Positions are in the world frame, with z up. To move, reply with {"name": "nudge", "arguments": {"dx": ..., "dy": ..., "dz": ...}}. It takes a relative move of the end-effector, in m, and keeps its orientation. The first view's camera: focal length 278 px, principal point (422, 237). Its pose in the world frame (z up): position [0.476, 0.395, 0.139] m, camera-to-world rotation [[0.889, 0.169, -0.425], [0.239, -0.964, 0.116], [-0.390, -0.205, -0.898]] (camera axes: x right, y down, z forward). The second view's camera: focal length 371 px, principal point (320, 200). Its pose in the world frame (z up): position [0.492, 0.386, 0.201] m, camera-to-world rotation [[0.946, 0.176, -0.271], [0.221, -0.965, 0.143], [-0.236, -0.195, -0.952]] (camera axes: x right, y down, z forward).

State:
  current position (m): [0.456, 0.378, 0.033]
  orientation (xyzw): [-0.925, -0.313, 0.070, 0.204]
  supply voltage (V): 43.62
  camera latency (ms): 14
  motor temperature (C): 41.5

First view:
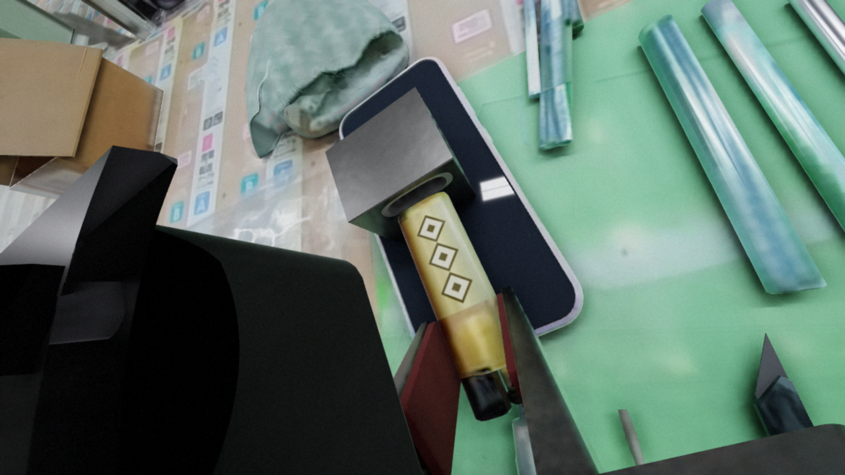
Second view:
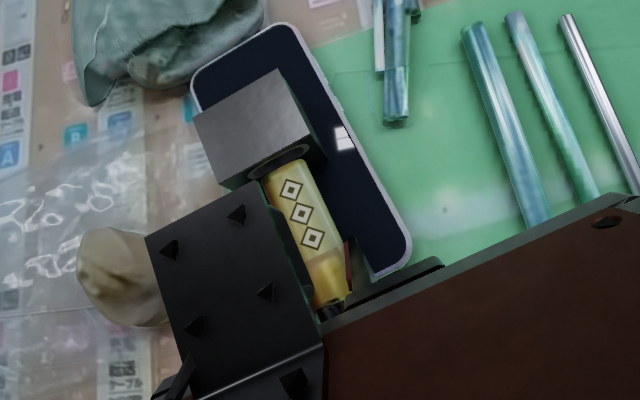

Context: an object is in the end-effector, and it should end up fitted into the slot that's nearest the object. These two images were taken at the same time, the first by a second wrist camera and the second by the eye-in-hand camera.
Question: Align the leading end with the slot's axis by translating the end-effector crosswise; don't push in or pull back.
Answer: {"name": "nudge", "arguments": {"dx": 0.001, "dy": 0.001, "dz": 0.006}}
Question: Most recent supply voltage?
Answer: 43.62 V
